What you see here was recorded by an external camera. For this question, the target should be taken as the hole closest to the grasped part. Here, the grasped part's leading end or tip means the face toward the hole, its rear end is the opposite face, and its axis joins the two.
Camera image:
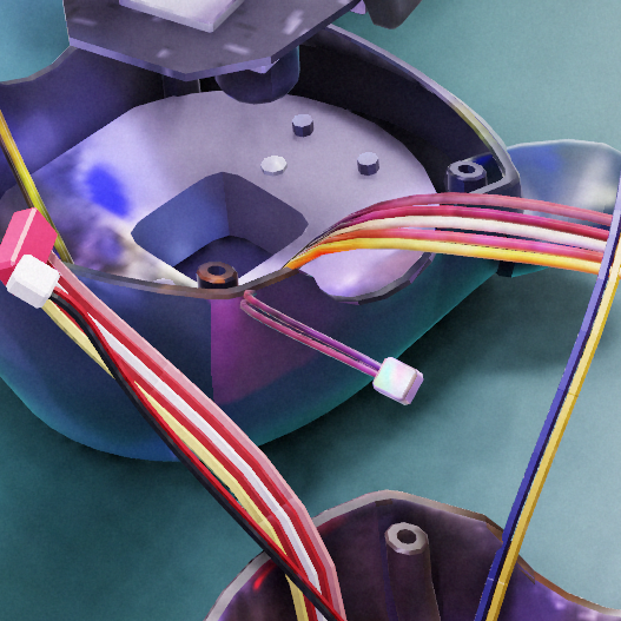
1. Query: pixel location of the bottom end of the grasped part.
(258, 83)
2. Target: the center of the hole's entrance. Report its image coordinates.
(219, 228)
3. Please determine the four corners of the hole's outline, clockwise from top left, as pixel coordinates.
(118, 234), (222, 164), (320, 223), (215, 295)
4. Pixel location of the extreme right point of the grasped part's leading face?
(300, 79)
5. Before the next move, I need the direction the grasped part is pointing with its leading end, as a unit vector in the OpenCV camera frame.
[0.08, 0.76, 0.65]
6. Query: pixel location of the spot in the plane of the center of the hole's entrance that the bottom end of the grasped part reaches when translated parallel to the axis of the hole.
(275, 245)
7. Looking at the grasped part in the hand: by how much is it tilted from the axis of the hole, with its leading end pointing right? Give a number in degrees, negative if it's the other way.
-2
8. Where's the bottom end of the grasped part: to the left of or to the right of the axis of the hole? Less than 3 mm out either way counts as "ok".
right
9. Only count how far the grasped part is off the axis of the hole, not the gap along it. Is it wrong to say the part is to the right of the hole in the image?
No
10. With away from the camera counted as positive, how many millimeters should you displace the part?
5.2 mm
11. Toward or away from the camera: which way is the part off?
Toward the camera
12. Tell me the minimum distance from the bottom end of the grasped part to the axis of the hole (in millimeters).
9.5 mm
